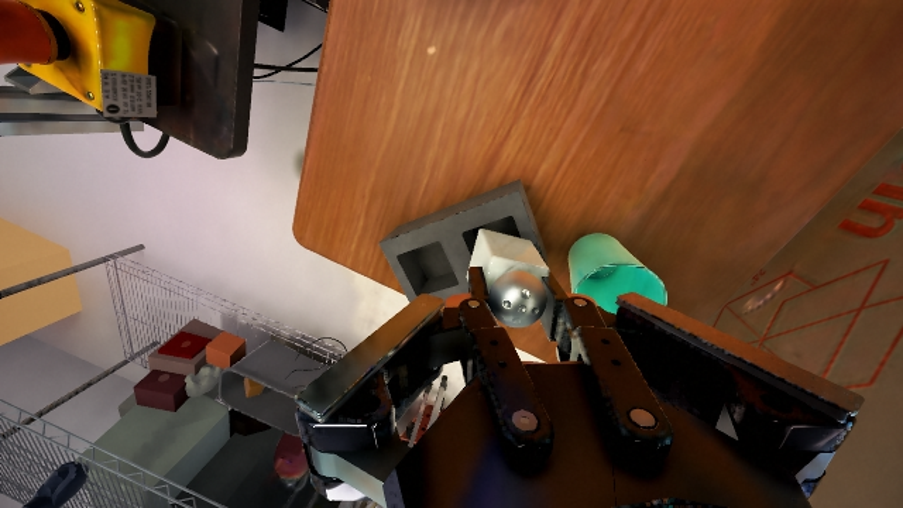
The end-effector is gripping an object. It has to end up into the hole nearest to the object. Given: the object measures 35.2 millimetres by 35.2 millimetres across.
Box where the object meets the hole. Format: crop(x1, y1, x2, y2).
crop(380, 190, 590, 400)
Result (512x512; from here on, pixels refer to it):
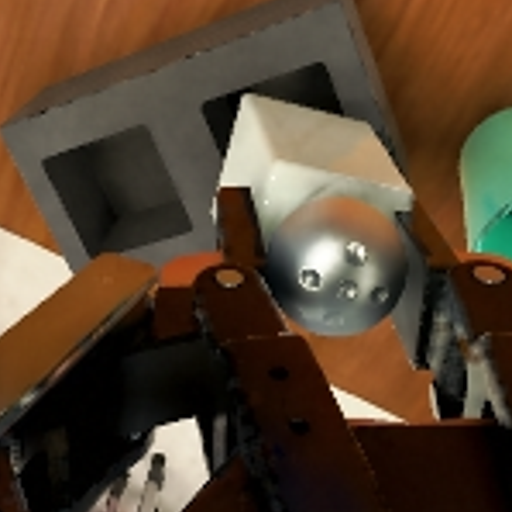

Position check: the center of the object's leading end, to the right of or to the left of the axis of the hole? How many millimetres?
right, 3.2 mm

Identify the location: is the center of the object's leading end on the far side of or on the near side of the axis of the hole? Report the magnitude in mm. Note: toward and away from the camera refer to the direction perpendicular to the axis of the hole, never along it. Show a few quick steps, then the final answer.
Leading end at [289, 169], hole at [283, 141]
Gap along the axis ≈ 6.4 mm
Pushed straight in, it lands at [291, 160]
Its miss has a component of 16.5 px to the far side
Scale that way ≈ 3.36 px/mm
Offset = 16.5 / 3.36 = 4.9 mm
Answer: far side, 4.9 mm

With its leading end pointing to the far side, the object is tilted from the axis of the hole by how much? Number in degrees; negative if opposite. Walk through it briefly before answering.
Leading end at [289, 169]
50 mm back along its center line: [319, 232]
If it were straight, that would be at [271, 266]
The difference has a component of 39.3 px to the near side
At about 4.19 px/mm, that's 39.3 / 4.19 = 9.4 mm
Its tail end leans asin(9.4 / 50) = 11° that way, so its leading end points to the far side
Answer: +11

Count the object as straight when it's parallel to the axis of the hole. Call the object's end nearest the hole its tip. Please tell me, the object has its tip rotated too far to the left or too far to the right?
Too far to the left.

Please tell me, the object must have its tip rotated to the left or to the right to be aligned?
To the right.

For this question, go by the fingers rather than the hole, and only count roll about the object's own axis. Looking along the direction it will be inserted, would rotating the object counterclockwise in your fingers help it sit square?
Yes

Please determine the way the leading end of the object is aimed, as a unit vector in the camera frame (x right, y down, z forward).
[0.02, -0.24, 0.97]
